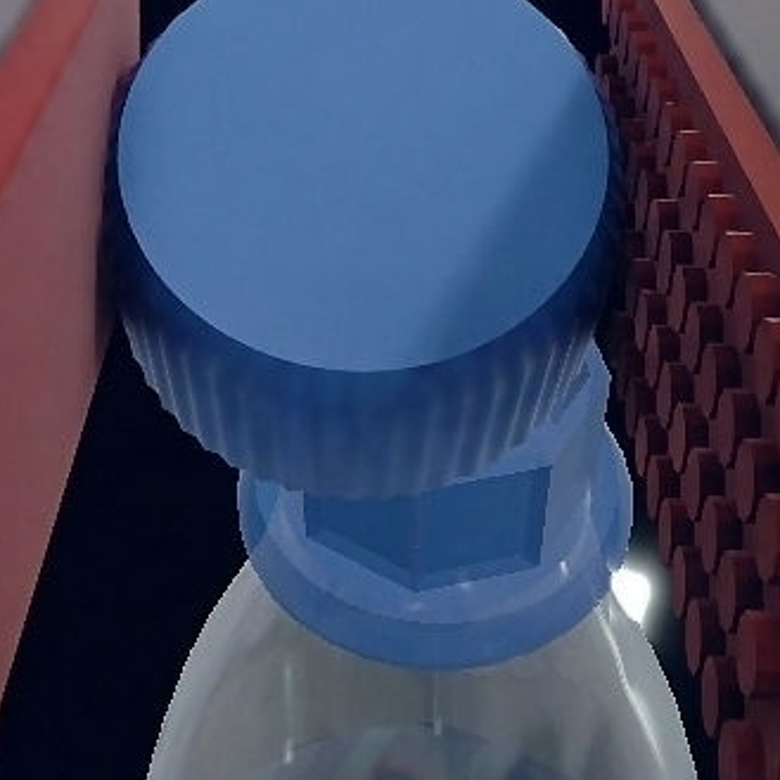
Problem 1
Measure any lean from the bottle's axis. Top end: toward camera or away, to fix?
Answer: away
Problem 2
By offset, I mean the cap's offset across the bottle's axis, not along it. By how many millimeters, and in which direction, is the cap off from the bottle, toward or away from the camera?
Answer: 9 mm toward the camera
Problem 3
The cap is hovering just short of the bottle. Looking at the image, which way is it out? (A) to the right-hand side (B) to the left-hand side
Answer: B
